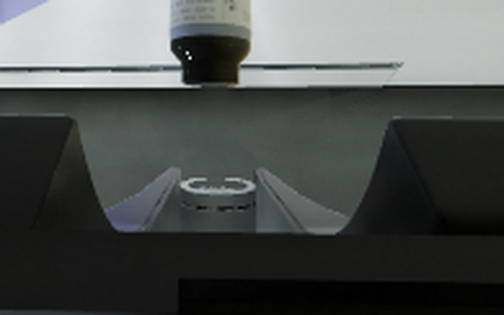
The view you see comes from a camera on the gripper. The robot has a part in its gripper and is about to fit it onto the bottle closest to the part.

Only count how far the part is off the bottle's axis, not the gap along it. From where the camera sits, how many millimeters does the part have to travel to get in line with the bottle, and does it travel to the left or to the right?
2 mm, to the left
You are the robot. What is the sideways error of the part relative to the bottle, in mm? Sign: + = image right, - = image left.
+2 mm
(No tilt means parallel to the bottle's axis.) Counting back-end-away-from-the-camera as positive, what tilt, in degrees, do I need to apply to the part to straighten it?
-9 degrees
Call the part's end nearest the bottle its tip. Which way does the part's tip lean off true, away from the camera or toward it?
Toward
